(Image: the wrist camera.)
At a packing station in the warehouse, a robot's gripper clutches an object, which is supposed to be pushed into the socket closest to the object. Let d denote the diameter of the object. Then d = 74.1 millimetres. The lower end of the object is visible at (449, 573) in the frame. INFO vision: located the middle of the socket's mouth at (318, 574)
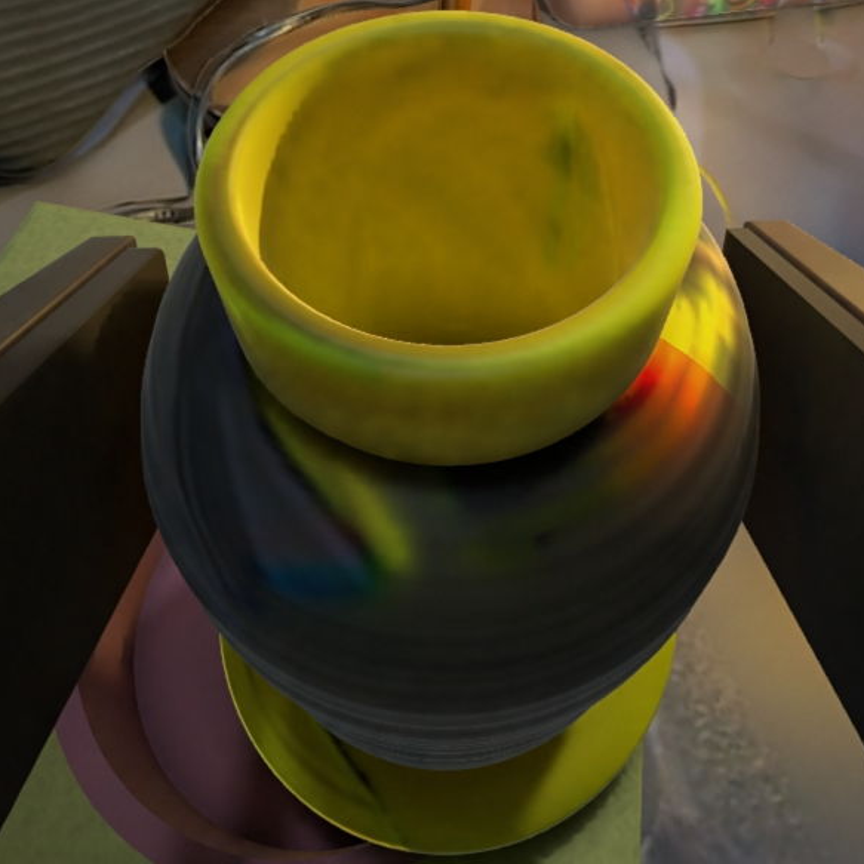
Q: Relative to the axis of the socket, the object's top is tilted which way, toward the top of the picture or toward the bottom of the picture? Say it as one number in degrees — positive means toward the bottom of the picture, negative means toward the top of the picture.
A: +1
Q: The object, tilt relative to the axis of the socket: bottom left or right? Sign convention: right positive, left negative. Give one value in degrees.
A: +4
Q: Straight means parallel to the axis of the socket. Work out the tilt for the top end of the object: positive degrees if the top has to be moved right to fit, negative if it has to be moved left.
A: +4°
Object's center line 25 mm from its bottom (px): (445, 528)
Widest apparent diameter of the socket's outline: 504 px
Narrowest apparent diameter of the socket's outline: 452 px
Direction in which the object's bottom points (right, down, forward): [0.00, 0.56, 0.83]
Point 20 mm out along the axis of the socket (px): (306, 538)
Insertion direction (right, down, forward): [-0.08, 0.57, 0.82]
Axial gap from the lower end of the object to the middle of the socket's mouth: 3 mm
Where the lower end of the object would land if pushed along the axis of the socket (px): (448, 579)
